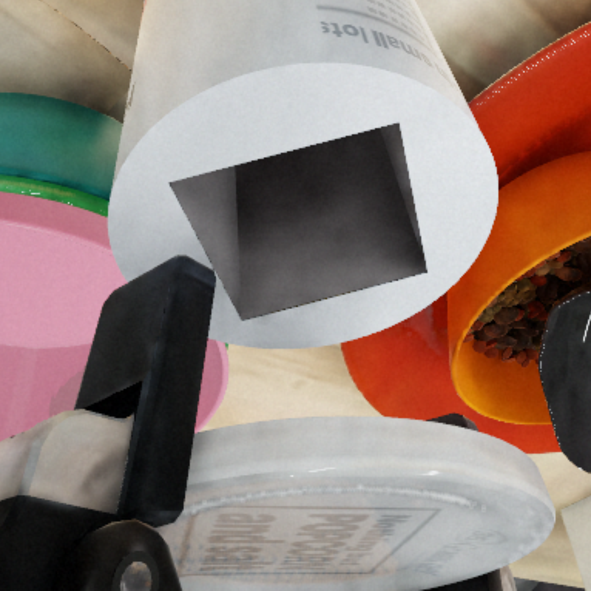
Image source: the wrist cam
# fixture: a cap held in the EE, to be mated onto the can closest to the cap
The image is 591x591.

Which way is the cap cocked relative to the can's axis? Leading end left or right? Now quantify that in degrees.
Right, 6°

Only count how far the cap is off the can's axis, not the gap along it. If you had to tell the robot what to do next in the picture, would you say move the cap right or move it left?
I'd say move it right.

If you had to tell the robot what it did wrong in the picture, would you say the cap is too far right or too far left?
I'd say it's too far left.

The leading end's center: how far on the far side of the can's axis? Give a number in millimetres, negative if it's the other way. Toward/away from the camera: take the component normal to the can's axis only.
+26.9

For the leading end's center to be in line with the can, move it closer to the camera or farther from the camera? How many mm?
Closer, 26.9 mm

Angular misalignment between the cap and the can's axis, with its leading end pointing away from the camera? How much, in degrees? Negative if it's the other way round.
-7

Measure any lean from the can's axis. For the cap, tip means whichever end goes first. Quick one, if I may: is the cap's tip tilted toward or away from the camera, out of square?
Toward
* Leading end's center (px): [317, 507]
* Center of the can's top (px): [312, 232]
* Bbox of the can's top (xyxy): [108, 63, 498, 349]
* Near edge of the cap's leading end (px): [294, 415]
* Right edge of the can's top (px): [498, 205]
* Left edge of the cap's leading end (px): [92, 524]
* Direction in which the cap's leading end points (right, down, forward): [-0.06, -0.74, 0.66]
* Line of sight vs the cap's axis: 73°

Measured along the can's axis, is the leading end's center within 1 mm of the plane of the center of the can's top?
No
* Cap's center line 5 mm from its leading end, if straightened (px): [321, 537]
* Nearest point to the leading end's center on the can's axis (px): [343, 421]
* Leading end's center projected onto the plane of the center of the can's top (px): [295, 323]
